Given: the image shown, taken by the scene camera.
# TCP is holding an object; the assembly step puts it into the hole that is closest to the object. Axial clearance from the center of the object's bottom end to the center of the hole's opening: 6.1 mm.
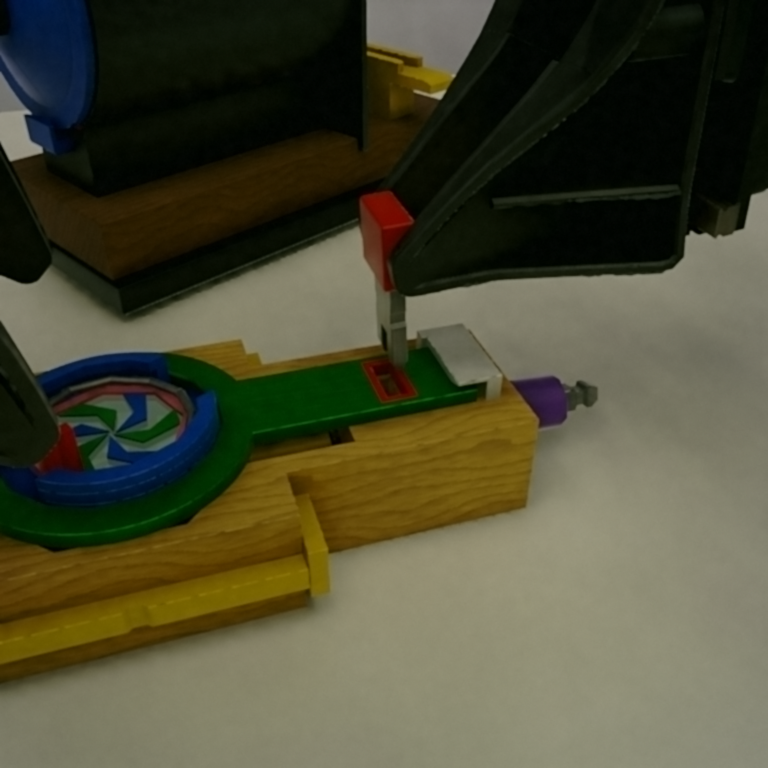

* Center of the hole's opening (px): [388, 378]
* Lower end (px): [392, 358]
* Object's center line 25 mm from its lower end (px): [390, 291]
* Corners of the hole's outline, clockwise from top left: [370, 365], [389, 362], [407, 392], [387, 396]
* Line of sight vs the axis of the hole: 55 degrees
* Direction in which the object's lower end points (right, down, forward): [0.04, 0.79, 0.61]
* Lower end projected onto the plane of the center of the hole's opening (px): [392, 374]
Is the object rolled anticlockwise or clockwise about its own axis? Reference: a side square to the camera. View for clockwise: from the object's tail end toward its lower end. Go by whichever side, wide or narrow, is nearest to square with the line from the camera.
Anticlockwise
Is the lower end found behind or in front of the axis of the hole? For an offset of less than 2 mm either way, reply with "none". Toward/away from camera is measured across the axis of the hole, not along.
Behind
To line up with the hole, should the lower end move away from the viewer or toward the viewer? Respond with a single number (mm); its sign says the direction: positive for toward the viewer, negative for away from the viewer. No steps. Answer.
2.7
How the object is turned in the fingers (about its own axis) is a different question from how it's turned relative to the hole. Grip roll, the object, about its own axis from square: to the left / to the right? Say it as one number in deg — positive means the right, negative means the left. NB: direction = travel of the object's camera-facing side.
-1
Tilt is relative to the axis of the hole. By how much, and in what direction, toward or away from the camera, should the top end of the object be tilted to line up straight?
2° away from the camera
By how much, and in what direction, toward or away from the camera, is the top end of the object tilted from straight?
2° toward the camera
